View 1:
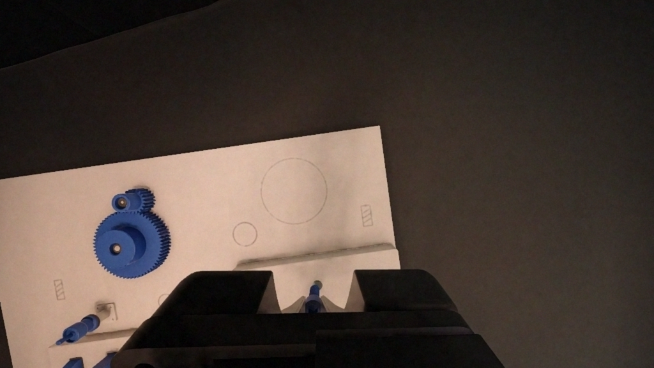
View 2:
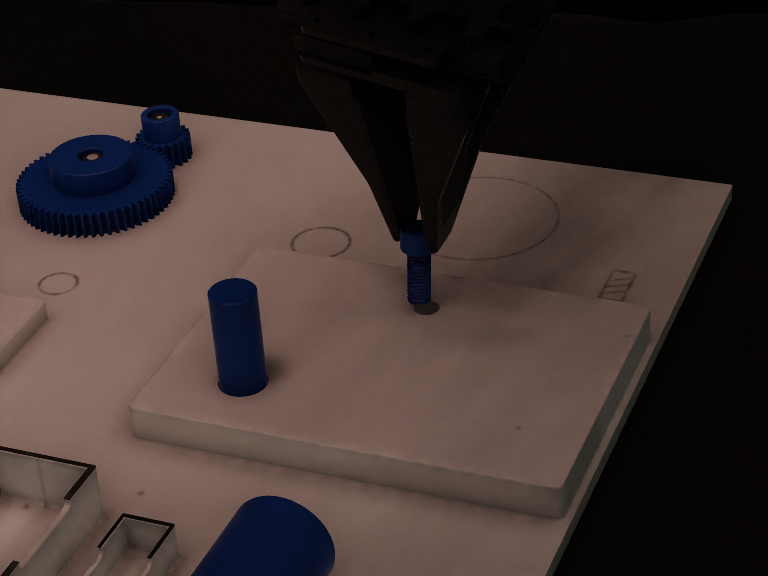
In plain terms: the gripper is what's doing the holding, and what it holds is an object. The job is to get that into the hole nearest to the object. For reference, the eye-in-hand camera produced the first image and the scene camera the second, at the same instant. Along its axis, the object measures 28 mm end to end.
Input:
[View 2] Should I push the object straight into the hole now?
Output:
Not yet. Tilt the object's rear end 3° left and 4° toward the camera, pivoting on its leading end. Move the object 2.4 mm right. Then push it straight in.
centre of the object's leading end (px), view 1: (314, 289)
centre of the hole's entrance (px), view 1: (317, 285)
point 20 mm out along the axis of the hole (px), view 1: (315, 299)
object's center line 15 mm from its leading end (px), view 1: (313, 298)
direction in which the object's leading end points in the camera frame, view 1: [-0.01, 0.05, 1.00]
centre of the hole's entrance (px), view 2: (426, 307)
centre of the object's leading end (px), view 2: (419, 299)
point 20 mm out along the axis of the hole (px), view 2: (423, 259)
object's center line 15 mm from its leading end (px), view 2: (418, 261)
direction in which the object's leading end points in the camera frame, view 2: [0.01, 0.88, 0.48]
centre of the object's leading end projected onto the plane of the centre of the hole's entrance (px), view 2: (419, 308)
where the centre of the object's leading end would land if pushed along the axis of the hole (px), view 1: (315, 287)
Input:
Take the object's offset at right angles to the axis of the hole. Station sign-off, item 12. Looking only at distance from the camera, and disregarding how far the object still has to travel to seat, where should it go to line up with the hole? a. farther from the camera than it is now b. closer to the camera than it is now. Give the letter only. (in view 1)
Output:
b
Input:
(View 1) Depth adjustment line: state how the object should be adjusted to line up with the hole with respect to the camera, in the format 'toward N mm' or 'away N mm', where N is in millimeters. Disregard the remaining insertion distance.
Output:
toward 1.6 mm
